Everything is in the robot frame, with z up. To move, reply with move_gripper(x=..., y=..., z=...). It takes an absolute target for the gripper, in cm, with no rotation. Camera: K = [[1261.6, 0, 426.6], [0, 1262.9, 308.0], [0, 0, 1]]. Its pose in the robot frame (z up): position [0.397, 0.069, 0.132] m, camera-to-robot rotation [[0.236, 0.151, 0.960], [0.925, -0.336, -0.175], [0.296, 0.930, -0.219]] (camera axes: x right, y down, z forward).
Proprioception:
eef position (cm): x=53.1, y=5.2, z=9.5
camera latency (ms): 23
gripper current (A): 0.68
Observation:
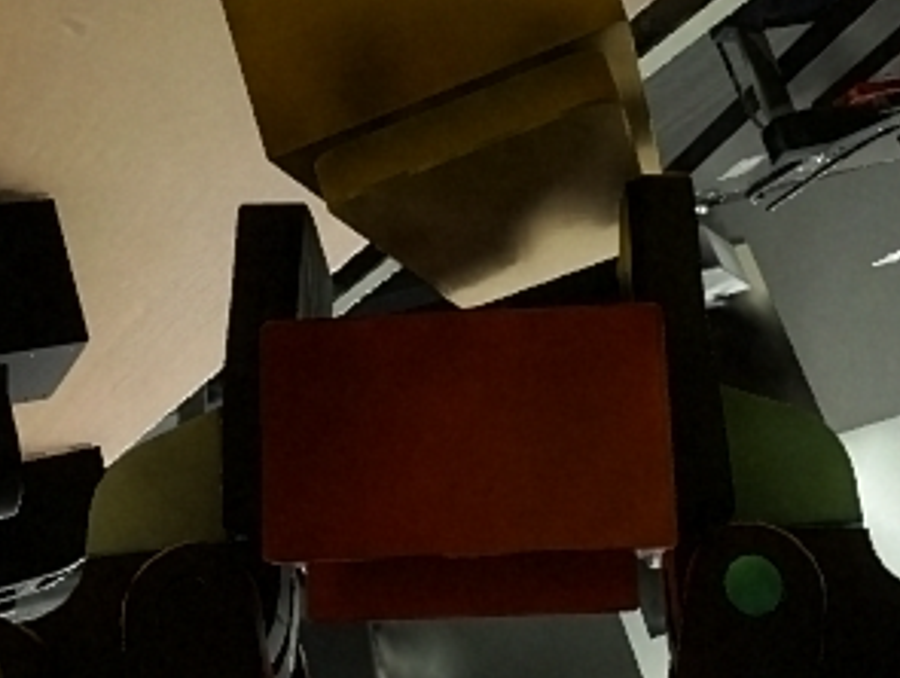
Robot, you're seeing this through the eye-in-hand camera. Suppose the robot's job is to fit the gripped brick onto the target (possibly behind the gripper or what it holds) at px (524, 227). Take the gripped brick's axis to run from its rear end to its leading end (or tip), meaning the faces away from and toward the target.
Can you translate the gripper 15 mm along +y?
move_gripper(x=53.1, y=6.7, z=9.5)
